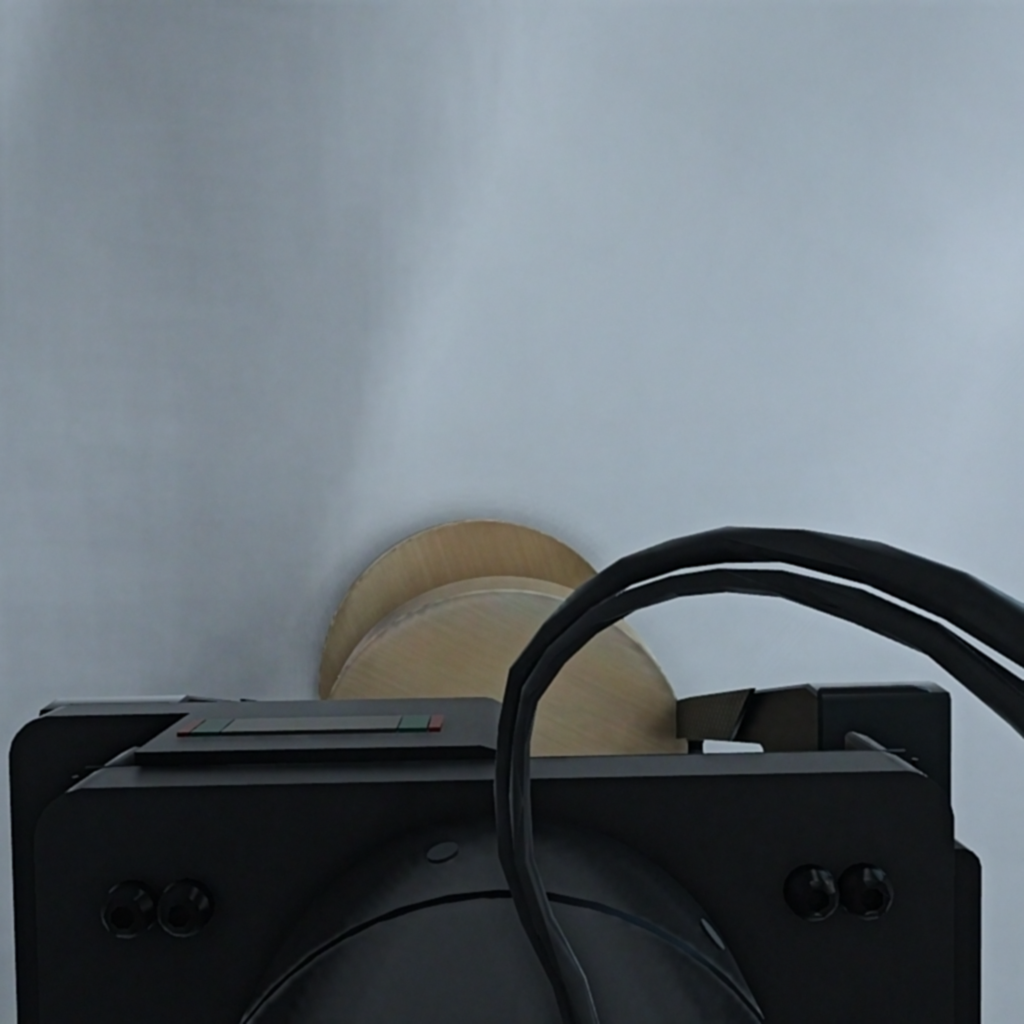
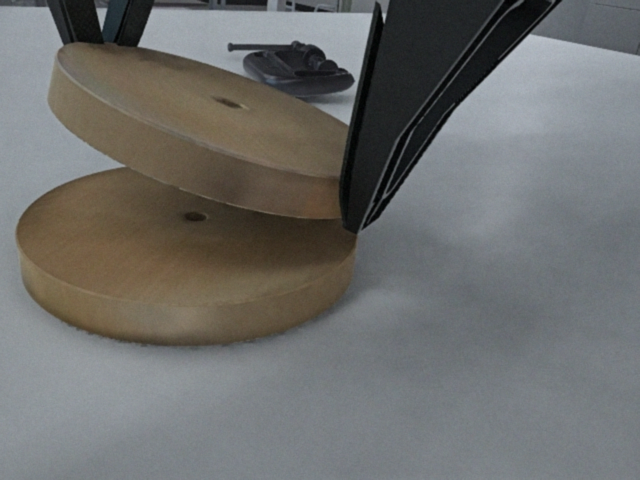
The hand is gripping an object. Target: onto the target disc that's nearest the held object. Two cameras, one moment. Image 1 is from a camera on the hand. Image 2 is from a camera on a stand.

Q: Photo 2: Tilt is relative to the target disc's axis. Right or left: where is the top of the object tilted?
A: right

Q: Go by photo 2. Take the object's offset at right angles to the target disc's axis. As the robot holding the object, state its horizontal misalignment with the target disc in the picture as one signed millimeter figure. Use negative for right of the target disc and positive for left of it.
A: -6.6 mm

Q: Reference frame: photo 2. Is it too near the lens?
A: No

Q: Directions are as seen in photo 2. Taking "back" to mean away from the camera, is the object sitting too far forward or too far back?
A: too far back

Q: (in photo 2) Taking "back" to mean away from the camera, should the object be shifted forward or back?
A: forward
